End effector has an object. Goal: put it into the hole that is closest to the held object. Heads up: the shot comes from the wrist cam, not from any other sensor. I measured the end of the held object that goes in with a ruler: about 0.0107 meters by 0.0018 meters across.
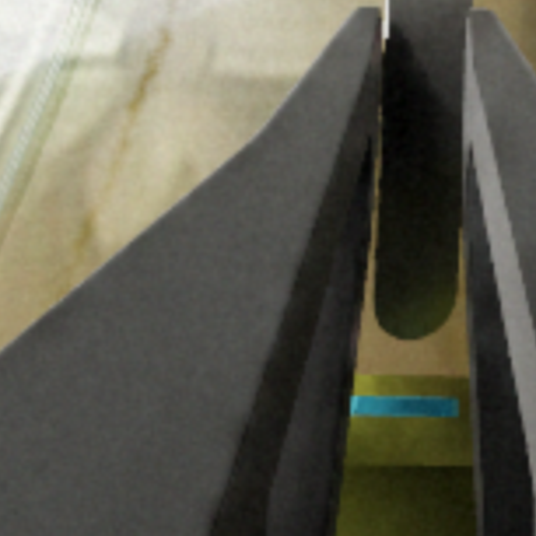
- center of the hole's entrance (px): [404, 406]
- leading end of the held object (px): [412, 335]
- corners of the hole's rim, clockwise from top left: [357, 396], [452, 398], [452, 415], [354, 413]
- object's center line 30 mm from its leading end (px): [423, 99]
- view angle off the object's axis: 58°
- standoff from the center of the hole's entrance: 5.2 mm
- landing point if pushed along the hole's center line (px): [410, 374]

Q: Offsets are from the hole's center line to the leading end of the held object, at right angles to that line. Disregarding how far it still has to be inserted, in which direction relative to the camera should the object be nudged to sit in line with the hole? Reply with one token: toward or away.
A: toward

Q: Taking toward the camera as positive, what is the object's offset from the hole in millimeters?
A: -5.3 mm

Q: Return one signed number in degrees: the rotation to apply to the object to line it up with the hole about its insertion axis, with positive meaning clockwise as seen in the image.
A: 14

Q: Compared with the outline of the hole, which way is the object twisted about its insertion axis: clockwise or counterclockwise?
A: It's twisted counterclockwise.

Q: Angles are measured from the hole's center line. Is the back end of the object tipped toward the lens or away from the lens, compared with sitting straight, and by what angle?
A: Away from the lens, 4°
